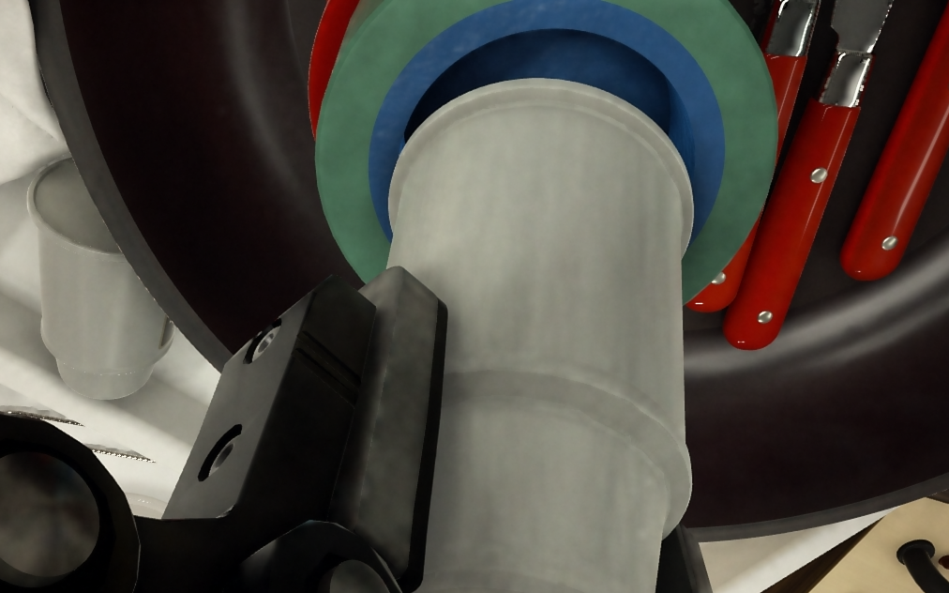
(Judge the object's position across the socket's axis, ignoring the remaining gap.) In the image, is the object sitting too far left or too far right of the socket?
Left
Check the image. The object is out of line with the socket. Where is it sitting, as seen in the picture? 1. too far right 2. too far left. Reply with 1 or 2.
2
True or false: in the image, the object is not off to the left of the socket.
False
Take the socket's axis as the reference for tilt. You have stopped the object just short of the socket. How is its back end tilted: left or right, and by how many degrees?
Left, 9°
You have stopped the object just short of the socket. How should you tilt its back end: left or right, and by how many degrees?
Right, 9°
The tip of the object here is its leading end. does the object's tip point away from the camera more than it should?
no
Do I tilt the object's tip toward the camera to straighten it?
No.
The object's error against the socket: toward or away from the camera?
Away
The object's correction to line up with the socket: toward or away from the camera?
Toward
